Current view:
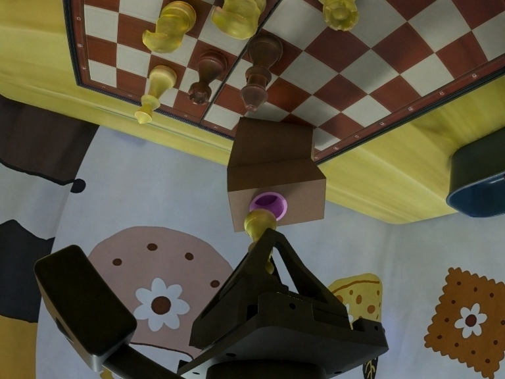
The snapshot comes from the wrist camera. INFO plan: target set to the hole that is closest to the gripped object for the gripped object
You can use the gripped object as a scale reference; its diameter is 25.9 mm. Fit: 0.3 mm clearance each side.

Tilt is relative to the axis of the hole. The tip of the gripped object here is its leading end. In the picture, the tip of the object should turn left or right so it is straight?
left
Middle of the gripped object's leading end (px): (260, 220)
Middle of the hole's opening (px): (268, 208)
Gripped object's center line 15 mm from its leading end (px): (260, 232)
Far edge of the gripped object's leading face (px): (263, 232)
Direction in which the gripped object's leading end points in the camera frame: [0.03, -0.51, 0.86]
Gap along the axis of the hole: 10.0 mm
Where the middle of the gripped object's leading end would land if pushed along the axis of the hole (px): (259, 213)
